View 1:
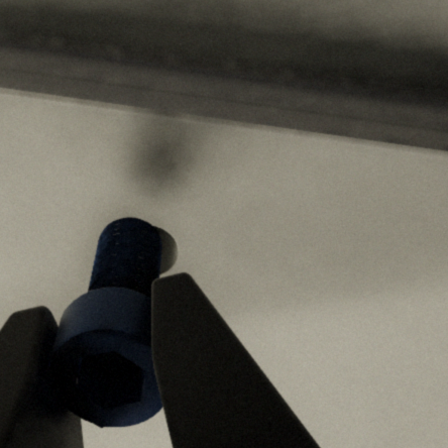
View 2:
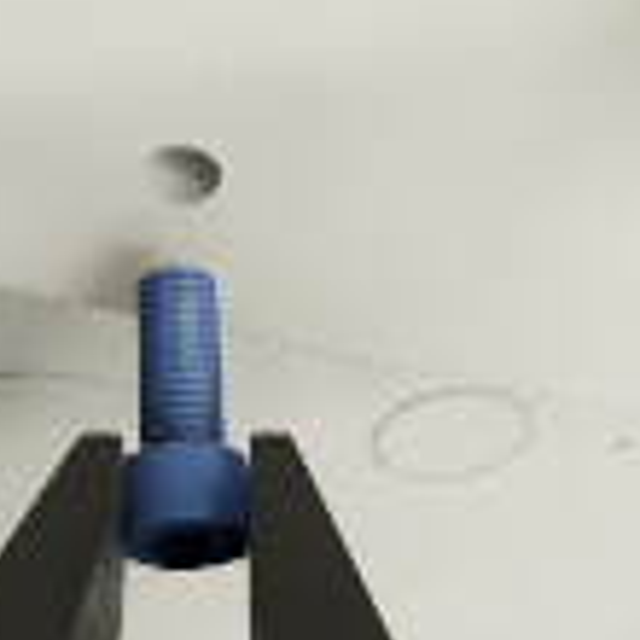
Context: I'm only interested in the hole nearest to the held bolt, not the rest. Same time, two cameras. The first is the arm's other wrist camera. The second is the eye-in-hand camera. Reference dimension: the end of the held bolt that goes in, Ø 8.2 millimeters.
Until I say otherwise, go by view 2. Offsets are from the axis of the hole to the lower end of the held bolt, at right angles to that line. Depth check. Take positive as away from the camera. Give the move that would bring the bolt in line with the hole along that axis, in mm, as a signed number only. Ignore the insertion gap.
-8
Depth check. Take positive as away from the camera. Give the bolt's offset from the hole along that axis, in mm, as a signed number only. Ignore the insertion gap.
+8
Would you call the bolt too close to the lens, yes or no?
No
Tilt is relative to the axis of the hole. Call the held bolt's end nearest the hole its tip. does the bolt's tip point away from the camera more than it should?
no
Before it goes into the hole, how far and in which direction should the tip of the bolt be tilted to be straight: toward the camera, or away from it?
7° away from the camera
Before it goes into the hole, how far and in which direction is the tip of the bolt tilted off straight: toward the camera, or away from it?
7° toward the camera
